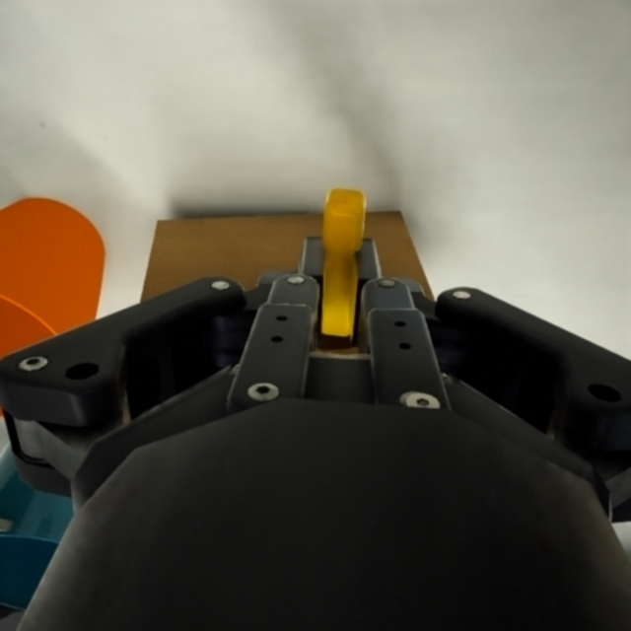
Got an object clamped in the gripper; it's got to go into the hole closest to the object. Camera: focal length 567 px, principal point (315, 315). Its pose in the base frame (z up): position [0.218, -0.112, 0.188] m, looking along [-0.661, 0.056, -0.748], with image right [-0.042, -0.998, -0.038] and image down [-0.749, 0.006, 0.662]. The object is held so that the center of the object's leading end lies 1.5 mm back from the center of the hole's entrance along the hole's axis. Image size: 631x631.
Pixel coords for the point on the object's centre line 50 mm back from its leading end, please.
(344, 205)
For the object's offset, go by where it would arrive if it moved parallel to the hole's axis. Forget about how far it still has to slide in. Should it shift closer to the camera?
Yes
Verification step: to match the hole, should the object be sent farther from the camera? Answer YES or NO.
NO
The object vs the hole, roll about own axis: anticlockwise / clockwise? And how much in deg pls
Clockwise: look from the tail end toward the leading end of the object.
Clockwise, 13°
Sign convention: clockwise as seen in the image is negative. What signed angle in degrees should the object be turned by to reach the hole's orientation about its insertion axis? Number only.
13
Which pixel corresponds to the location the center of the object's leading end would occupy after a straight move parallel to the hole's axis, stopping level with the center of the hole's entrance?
(336, 330)
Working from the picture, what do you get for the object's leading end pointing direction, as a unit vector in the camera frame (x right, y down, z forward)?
[-0.02, 0.73, 0.68]
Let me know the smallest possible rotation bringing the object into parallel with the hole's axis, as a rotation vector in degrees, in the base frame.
[0, 1, 1]
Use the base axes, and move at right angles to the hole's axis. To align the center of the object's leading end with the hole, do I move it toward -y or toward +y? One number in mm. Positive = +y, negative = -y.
+1
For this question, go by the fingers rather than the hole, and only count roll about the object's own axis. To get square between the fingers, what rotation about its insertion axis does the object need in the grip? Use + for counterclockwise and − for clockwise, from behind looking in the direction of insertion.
5°
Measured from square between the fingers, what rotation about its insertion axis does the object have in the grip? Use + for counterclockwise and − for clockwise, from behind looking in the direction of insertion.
-5°
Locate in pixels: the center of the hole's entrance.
(334, 335)
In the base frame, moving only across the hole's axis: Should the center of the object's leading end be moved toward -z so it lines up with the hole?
No
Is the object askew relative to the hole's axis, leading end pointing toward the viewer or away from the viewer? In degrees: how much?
Away, 1°
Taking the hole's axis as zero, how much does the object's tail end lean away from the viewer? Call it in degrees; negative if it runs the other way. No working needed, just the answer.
-1
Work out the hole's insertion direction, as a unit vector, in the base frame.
[-1.00, 0.05, 0.00]
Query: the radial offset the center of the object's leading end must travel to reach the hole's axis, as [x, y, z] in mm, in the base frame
[0.0, 0.6, 2.9]
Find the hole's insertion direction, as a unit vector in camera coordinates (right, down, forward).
[-0.01, 0.75, 0.66]
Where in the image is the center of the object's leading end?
(336, 327)
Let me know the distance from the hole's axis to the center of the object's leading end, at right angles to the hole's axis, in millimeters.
3 mm
